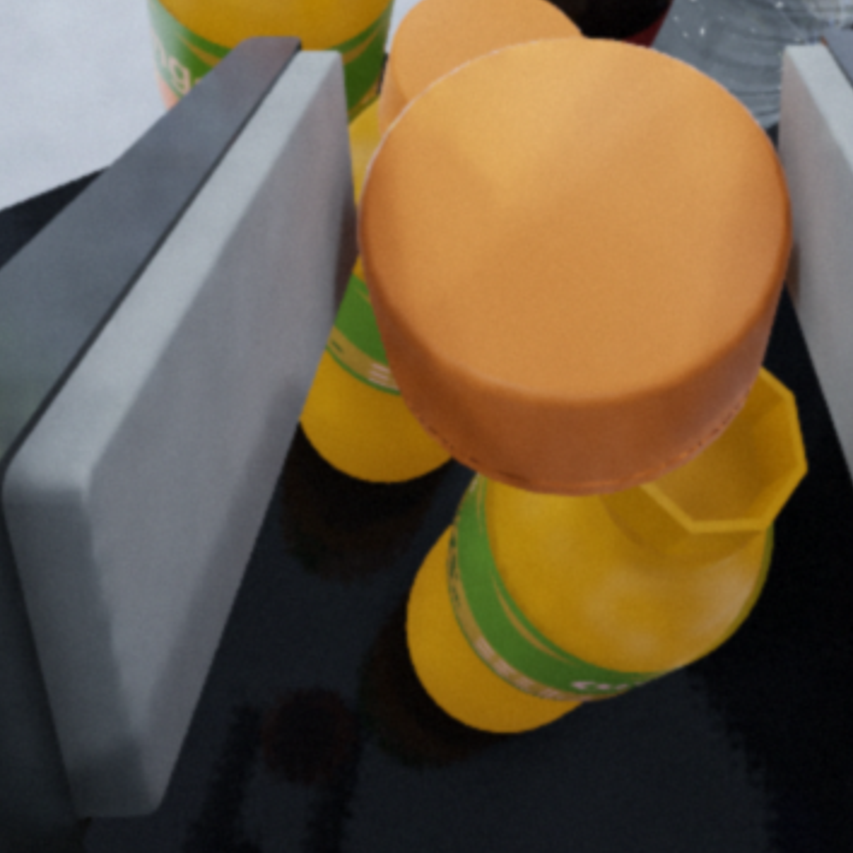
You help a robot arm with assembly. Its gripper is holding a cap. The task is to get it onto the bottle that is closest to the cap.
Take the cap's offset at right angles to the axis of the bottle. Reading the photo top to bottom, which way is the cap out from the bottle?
Toward the bottom
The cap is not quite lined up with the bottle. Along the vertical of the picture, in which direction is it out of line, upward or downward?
Downward
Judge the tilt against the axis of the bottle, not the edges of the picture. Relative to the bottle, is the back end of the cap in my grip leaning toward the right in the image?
No
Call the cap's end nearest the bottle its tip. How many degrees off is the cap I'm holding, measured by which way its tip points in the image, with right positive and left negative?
14.0°
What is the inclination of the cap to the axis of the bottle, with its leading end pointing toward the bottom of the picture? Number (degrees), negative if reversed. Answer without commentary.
3.5
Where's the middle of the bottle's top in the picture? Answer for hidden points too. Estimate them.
(714, 433)
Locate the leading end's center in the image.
(576, 306)
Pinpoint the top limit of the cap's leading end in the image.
(580, 150)
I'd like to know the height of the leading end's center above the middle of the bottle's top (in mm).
54.2 mm
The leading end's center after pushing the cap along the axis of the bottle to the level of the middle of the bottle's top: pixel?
(471, 477)
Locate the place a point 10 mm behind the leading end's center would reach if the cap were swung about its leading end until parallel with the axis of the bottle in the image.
(607, 257)
